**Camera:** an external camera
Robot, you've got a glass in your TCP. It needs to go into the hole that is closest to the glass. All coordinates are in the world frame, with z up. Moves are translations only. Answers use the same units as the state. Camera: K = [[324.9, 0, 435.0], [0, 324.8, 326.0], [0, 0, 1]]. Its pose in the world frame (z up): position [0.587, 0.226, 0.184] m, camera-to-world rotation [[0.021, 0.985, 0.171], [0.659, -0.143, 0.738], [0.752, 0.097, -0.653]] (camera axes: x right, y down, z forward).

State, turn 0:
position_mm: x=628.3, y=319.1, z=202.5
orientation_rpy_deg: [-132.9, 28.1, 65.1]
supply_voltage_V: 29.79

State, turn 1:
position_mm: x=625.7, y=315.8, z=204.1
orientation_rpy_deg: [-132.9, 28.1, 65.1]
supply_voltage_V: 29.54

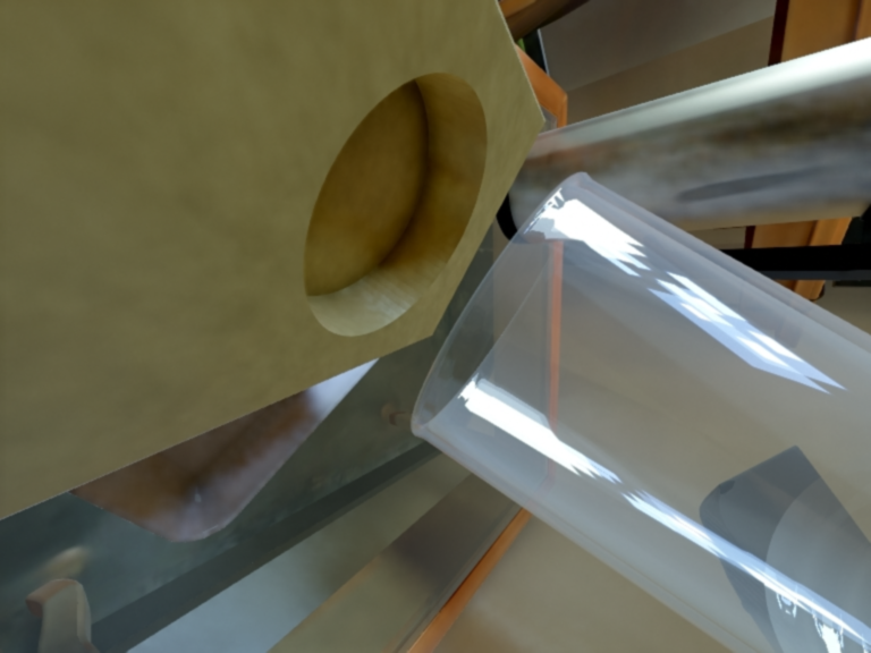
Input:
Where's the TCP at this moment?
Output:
x=625.7, y=315.8, z=204.1

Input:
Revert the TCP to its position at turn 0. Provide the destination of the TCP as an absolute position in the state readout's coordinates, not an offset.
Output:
x=628.3, y=319.1, z=202.5

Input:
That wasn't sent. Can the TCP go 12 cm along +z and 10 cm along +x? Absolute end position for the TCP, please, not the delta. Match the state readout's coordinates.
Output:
x=725.7, y=315.8, z=324.1

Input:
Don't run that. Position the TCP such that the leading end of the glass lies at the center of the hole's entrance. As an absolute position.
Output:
x=604.0, y=311.5, z=180.2
